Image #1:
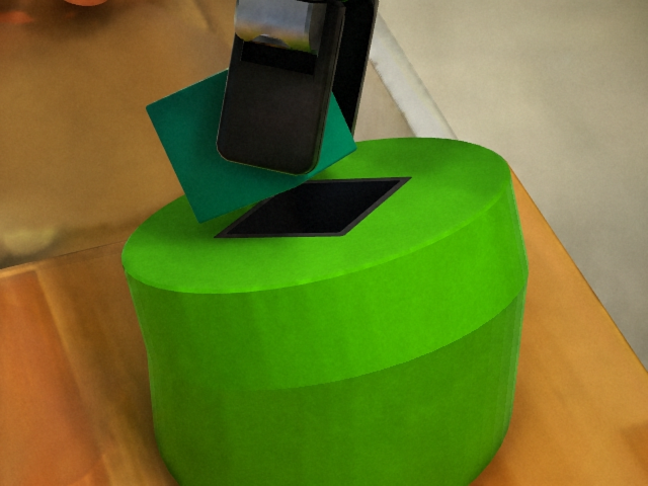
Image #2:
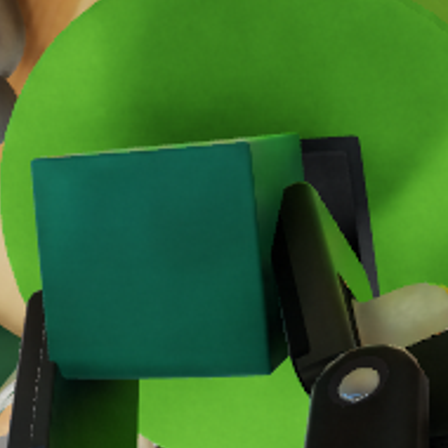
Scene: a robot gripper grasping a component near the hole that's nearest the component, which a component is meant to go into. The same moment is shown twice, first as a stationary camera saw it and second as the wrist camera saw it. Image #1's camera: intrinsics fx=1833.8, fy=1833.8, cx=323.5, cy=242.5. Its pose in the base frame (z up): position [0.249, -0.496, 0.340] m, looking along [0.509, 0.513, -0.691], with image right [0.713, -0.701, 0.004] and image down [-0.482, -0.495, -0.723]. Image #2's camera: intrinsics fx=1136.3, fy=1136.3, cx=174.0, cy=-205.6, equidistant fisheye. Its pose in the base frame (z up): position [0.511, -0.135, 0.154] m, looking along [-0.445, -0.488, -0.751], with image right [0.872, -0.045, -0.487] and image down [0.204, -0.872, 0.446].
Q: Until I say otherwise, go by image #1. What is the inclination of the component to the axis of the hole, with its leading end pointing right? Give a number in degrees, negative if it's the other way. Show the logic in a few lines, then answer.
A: Leading end at (279, 186)
20 mm back along its center line: (242, 106)
If it were straight, that would be at (258, 103)
The difference has a component of 16.7 px left
At about 4.46 px/mm, that's 16.7 / 4.46 = 3.7 mm
Its tail end leans asin(3.7 / 20) = 11° that way, so its leading end points right
Answer: 11
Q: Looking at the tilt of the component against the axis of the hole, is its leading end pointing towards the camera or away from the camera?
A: Towards
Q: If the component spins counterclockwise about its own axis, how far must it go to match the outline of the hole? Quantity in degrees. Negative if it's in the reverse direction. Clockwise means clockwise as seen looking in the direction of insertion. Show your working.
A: Across its leading end, its midline runs from (231, 205) to (329, 167)
Matched to the hole, that would run from (232, 204) to (328, 167)
So it's rolled about 2° counterclockwise
Answer: -2
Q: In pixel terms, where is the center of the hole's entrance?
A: (313, 207)
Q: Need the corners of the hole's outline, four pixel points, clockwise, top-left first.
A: (224, 234), (290, 184), (401, 180), (339, 232)
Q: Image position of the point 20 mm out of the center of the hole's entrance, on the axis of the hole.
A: (294, 125)
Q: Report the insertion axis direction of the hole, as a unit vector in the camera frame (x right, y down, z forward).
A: [0.22, 0.92, 0.34]
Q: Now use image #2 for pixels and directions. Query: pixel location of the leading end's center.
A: (213, 238)
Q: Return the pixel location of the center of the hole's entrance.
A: (261, 247)
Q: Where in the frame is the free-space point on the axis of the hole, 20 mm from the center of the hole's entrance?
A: (219, 306)
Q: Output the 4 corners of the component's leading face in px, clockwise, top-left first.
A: (111, 149), (300, 131), (319, 328), (129, 336)
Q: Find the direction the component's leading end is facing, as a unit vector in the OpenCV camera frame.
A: [0.32, 0.24, 0.92]
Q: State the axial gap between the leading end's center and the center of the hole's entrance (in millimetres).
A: 7.1 mm
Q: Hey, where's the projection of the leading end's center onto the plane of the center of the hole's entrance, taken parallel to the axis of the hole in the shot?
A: (228, 220)
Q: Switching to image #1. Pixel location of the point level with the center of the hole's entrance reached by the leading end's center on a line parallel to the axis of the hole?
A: (286, 215)
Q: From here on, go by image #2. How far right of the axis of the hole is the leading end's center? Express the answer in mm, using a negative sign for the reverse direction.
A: -5.4
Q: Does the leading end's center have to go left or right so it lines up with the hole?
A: Right
